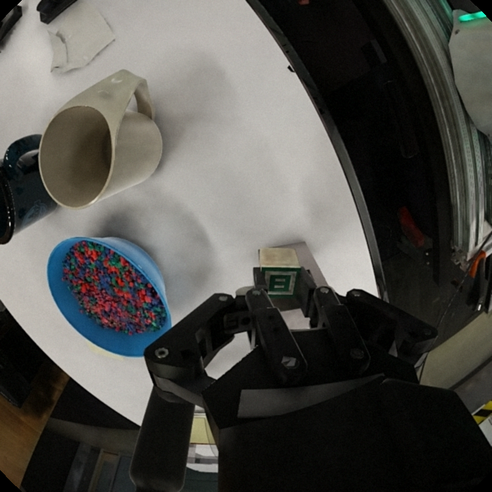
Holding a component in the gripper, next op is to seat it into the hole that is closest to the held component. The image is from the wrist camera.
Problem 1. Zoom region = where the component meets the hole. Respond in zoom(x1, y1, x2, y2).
zoom(200, 250, 320, 370)
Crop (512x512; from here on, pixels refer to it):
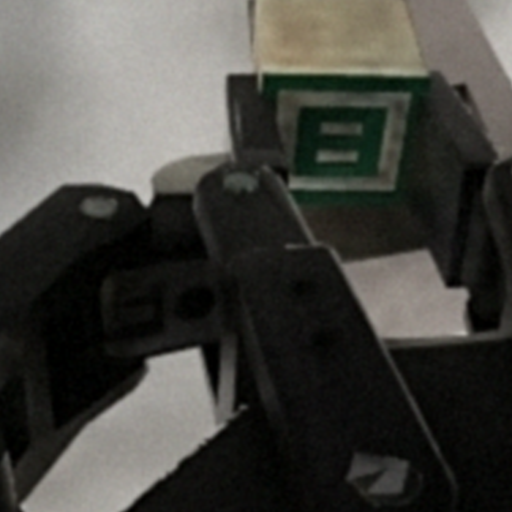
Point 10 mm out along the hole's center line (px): (408, 91)
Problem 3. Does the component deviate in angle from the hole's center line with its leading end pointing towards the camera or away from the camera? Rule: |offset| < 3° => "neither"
Away
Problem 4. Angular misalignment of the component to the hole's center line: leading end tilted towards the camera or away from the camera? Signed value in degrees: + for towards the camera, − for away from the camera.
-4
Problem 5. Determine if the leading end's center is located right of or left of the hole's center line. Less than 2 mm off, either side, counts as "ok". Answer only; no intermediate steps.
Left
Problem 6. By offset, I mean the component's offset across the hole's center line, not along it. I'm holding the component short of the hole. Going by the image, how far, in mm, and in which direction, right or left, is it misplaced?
17.6 mm, left
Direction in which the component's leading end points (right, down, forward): [-0.02, 0.87, 0.50]
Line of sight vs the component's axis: 51°
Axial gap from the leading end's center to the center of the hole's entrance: 6.2 mm
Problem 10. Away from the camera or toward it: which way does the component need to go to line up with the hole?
away
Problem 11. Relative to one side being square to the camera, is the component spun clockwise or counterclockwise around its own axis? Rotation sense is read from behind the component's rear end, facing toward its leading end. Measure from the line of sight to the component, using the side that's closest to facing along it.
Counterclockwise
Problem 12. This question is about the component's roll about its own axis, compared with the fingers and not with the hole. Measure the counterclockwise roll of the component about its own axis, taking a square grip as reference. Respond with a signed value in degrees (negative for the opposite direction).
-3
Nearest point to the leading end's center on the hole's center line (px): (410, 106)
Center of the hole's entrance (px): (412, 132)
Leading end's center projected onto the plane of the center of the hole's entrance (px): (329, 181)
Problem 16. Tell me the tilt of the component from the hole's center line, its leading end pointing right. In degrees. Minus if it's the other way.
-13
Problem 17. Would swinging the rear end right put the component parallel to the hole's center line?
No
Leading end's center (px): (325, 155)
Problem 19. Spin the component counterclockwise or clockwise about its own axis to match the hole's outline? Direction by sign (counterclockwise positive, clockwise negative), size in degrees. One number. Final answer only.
1
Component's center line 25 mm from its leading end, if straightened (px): (306, 41)
